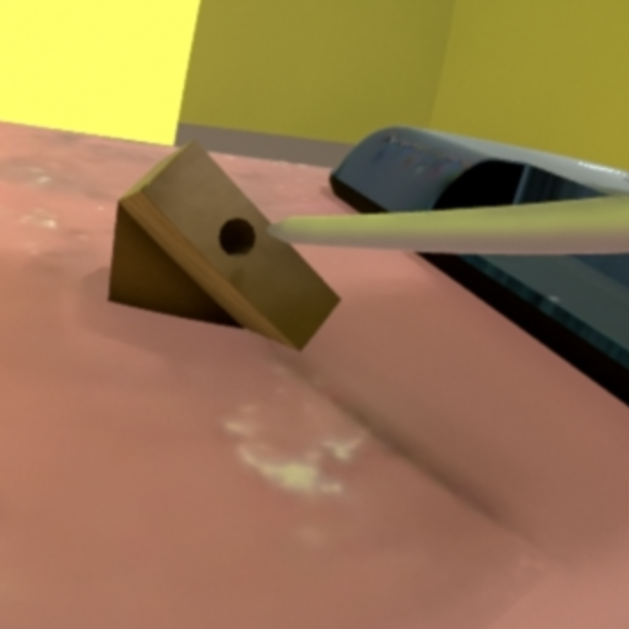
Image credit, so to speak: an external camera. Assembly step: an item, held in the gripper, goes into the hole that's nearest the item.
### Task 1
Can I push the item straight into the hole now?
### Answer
No. Shift the item 1 mm down in the image and 3 mm closer to the camera. Then guide it straight in.
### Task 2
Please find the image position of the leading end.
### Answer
(270, 229)
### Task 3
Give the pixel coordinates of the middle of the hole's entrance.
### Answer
(237, 237)
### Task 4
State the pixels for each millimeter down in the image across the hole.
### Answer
5.4
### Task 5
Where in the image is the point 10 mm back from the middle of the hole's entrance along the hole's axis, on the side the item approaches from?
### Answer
(260, 237)
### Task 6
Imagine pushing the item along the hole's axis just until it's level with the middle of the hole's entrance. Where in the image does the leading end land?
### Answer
(250, 230)
